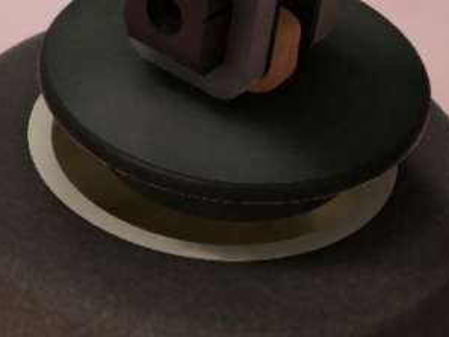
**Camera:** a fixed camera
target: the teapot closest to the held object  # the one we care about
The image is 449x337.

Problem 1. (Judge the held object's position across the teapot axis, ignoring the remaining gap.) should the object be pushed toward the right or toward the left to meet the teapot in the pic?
toward the left

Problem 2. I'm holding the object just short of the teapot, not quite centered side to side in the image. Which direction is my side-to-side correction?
Leftward.

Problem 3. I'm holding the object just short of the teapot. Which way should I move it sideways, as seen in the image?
Left.

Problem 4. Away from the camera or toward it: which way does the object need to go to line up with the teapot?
away

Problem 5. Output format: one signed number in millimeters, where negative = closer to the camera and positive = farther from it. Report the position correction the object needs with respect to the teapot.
3.5
